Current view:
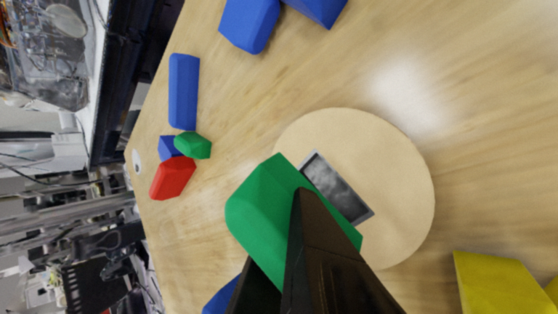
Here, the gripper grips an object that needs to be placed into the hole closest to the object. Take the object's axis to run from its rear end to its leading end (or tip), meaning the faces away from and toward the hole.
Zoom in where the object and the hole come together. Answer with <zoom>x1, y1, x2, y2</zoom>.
<zoom>190, 50, 440, 300</zoom>
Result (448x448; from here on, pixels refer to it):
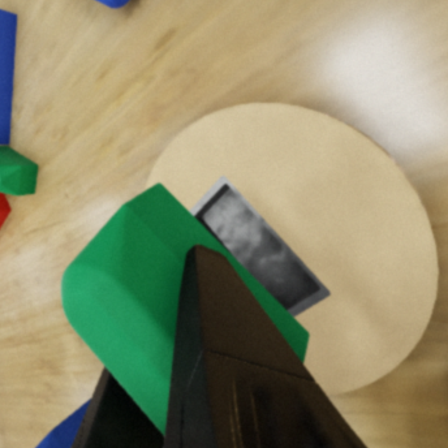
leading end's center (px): (201, 277)
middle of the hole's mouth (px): (246, 251)
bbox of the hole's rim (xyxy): [188, 182, 321, 322]
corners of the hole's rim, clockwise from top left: (225, 182), (321, 288), (268, 322), (188, 221)
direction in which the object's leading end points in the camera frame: [0.52, -0.35, 0.78]
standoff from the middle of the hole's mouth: 62.5 mm
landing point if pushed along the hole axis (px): (266, 235)

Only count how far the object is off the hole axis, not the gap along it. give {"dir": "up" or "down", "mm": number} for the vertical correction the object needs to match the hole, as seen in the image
{"dir": "down", "mm": 10.4}

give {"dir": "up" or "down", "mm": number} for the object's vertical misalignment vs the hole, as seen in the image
{"dir": "up", "mm": 10.4}

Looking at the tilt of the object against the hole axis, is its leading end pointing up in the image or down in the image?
up

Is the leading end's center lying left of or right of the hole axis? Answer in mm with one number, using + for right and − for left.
9.4

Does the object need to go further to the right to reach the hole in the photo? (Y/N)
N

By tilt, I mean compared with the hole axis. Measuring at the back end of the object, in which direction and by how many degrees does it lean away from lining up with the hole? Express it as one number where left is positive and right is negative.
-5°

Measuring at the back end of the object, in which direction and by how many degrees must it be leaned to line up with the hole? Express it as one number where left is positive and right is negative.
+5°

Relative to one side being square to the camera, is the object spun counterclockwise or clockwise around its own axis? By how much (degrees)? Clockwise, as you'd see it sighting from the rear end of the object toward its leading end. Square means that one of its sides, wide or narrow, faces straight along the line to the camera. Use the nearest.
clockwise, 11°
